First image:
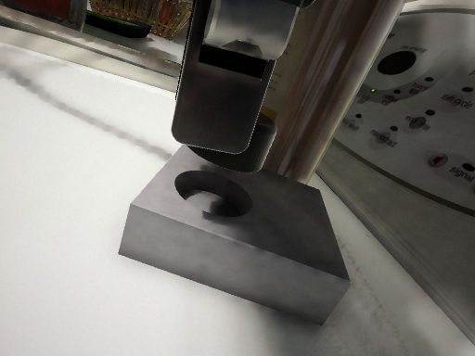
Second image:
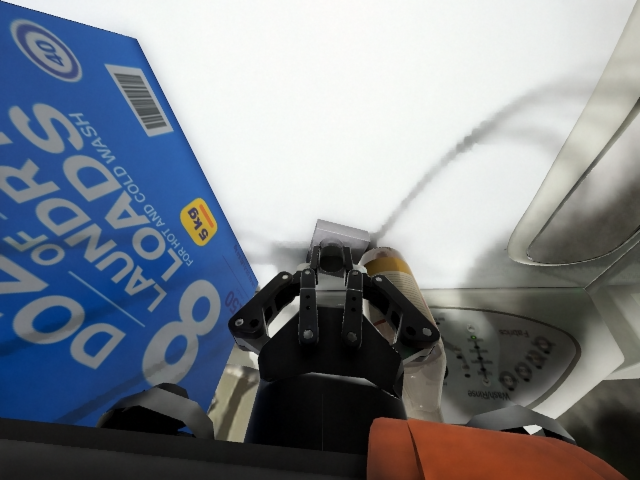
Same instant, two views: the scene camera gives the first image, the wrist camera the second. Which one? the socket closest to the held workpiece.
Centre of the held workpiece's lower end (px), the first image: [223, 150]
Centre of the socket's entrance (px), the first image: [214, 191]
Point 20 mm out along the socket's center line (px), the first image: [233, 143]
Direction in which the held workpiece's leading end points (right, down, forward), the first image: [-0.38, 0.84, 0.40]
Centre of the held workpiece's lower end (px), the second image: [331, 254]
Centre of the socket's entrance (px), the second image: [331, 247]
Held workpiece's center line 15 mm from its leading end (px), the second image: [331, 264]
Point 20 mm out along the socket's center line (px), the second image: [331, 258]
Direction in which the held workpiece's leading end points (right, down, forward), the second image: [0.06, -0.64, 0.77]
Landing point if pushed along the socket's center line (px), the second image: [331, 245]
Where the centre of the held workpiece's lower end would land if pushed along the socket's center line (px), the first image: [208, 189]
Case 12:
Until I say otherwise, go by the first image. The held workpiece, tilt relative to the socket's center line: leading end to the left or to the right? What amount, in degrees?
Left, 2°
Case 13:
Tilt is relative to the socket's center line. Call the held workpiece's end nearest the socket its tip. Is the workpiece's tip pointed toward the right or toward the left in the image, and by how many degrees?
Toward the left, 2°
